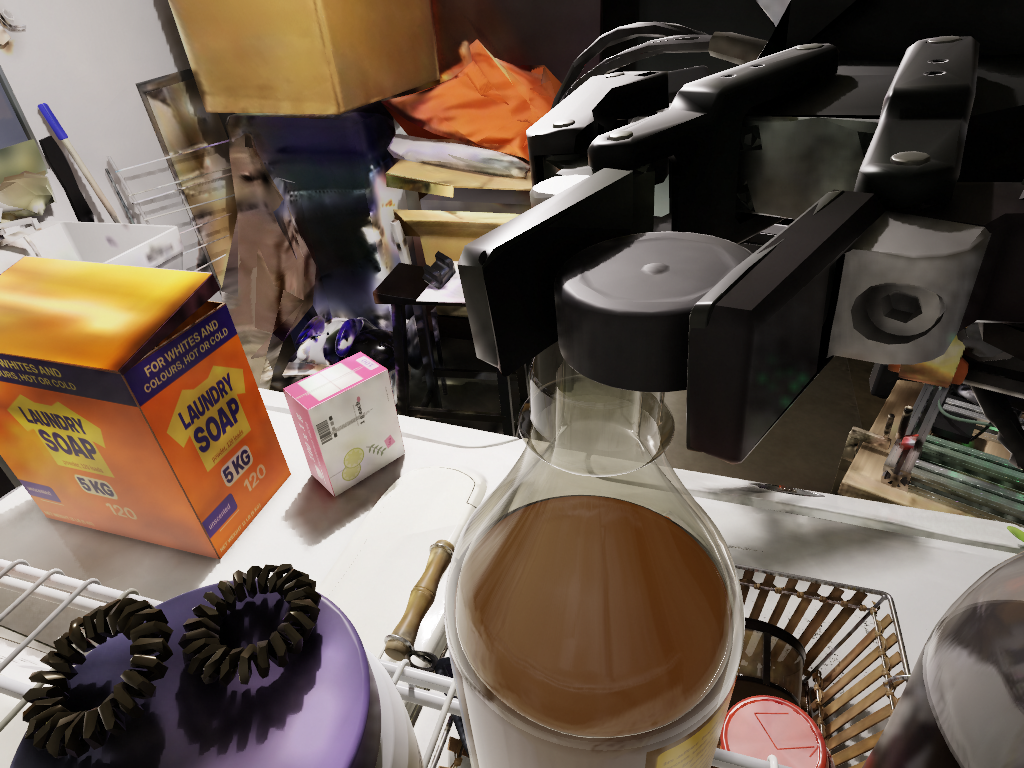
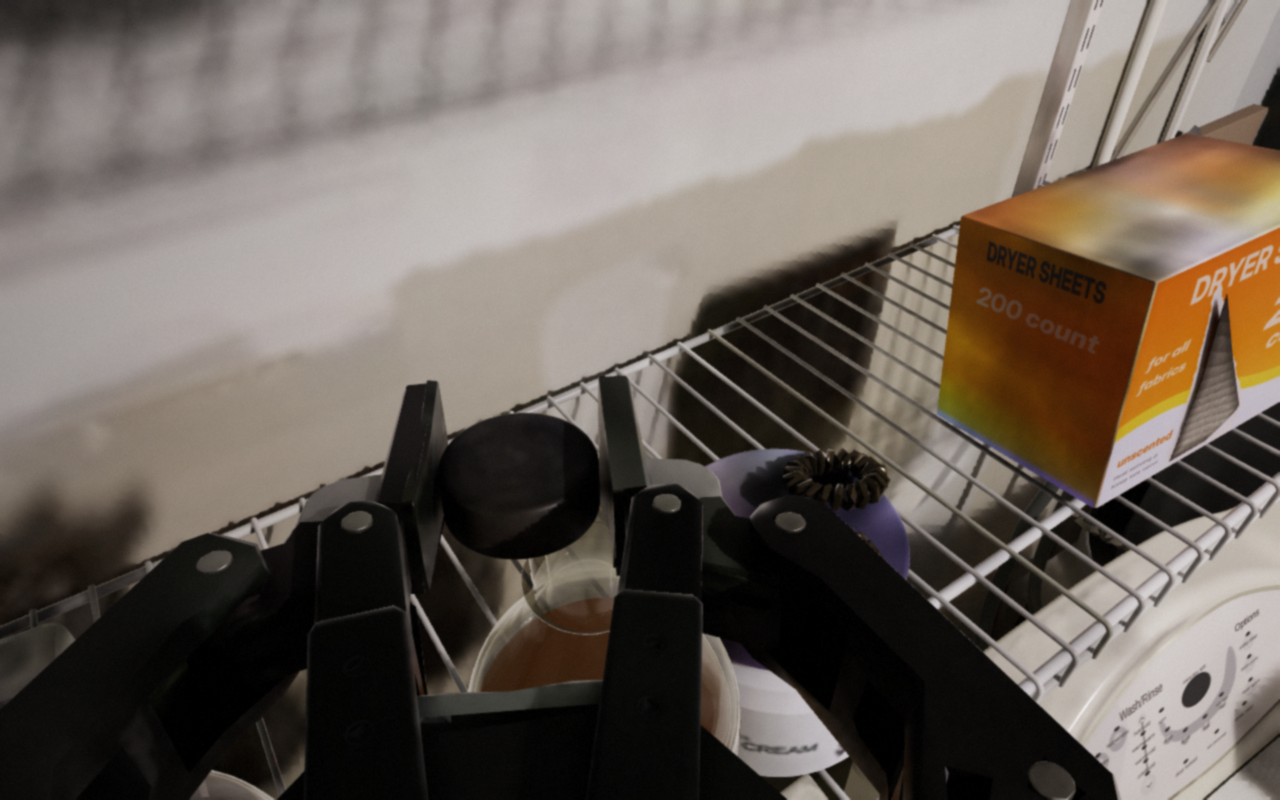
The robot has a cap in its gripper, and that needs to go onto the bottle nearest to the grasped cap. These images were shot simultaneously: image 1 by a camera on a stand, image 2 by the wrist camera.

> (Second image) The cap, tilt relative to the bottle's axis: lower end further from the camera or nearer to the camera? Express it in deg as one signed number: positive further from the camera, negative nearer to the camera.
-3
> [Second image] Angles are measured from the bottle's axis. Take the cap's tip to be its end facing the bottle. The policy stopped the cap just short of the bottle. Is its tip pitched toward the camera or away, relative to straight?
Its tip is pitched toward the camera.
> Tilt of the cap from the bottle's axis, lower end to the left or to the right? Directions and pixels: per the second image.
left
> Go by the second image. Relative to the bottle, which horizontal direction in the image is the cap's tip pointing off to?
Left
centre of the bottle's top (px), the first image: (596, 364)
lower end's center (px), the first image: (655, 336)
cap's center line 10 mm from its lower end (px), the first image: (655, 277)
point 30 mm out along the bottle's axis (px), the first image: (600, 196)
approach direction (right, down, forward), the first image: [0.06, 0.83, 0.56]
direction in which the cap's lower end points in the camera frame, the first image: [0.14, 0.82, 0.56]
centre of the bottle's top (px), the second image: (586, 535)
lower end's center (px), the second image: (522, 502)
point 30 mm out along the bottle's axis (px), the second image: (576, 424)
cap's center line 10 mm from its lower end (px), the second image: (519, 463)
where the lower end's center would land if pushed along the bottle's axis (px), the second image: (528, 537)
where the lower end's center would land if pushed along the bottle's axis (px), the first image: (650, 390)
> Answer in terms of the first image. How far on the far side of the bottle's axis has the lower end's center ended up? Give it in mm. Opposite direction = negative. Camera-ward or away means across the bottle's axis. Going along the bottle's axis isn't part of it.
-7.2
